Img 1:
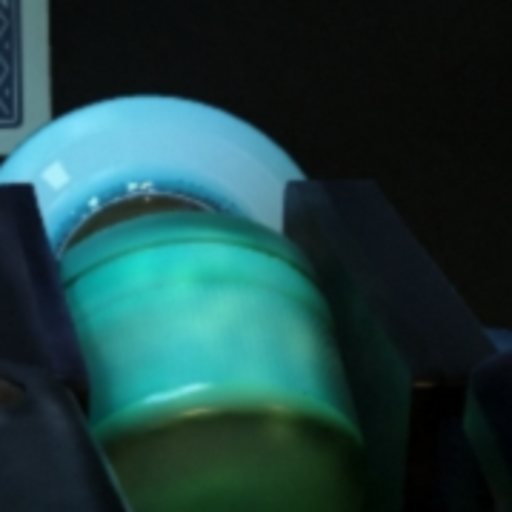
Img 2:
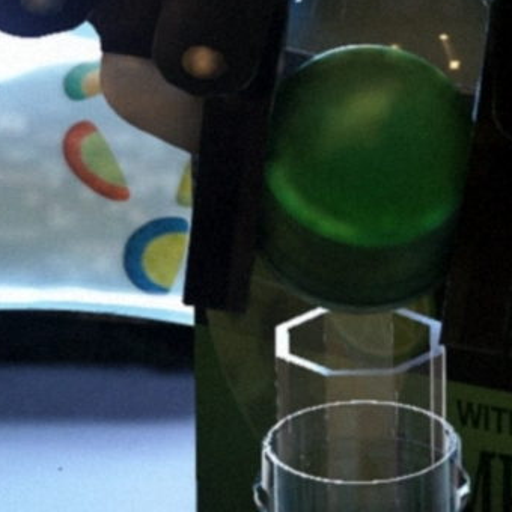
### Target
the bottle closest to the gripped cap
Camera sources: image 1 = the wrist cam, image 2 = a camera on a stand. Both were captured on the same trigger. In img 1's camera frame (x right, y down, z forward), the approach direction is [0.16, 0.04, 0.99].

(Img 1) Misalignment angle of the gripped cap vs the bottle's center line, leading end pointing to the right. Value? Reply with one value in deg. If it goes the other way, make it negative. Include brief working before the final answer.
Leading end at (170, 320)
10 mm back along its center line: (190, 408)
If it were straight, that would be at (174, 328)
The difference has a component of 16.5 px to the right
At about 12.72 px/mm, that's 16.5 / 12.72 = 1.3 mm
Its tail end leans asin(1.3 / 10) = 7° that way, so its leading end points to the left
Final answer: -7
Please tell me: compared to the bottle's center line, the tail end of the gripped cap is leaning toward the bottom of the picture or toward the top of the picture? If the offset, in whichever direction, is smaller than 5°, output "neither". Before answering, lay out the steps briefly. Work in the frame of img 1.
Leading end at (170, 320)
10 mm back along its center line: (190, 408)
If it were straight, that would be at (174, 328)
The difference has a component of 83.1 px toward the bottom of the picture
At about 12.53 px/mm, that's 83.1 / 12.53 = 6.6 mm
Its tail end leans asin(6.6 / 10) = 41° that way, so its leading end points toward the top of the picture
Final answer: Down
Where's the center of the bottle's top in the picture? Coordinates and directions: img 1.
(163, 311)
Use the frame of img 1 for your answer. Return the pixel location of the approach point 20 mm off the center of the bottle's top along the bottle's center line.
(170, 324)
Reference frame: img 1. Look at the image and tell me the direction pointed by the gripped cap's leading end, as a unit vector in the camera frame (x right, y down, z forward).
[-0.01, -0.63, 0.77]
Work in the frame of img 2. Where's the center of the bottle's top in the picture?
(359, 339)
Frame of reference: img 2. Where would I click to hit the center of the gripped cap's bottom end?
(359, 213)
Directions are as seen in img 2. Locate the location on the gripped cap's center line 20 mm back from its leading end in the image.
(369, 140)
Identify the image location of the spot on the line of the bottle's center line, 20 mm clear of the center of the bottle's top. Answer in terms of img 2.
(356, 180)
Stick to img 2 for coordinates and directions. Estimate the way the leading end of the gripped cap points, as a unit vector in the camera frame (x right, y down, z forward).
[-0.06, 0.39, 0.92]
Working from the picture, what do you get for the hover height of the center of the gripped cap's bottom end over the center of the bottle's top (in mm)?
15.8 mm
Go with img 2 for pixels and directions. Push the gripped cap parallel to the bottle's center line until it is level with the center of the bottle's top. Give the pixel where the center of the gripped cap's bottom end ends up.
(361, 339)
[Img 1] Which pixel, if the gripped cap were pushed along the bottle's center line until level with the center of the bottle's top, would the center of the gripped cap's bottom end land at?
(165, 311)
